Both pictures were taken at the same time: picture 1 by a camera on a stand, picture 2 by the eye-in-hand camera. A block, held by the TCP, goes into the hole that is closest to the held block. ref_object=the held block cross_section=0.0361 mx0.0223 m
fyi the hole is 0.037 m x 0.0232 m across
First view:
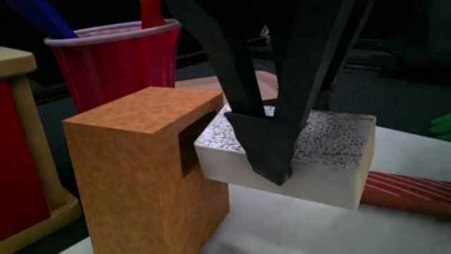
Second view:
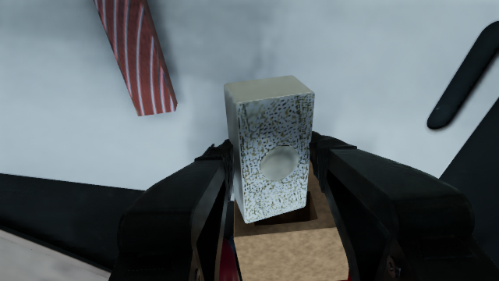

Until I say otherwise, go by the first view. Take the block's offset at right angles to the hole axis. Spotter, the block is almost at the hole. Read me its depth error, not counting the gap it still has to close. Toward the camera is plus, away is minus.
-6.9 mm

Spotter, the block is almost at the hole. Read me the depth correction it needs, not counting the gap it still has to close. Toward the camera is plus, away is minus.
+6.9 mm

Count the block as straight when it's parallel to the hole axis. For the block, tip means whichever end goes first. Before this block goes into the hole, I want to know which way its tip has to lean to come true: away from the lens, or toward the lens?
Toward the lens

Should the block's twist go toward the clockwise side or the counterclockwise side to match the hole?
clockwise

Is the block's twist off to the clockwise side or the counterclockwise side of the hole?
counterclockwise

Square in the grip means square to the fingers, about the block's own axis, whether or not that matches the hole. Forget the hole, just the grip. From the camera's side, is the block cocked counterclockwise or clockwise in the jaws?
counterclockwise

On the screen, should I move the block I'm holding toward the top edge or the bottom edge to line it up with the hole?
bottom
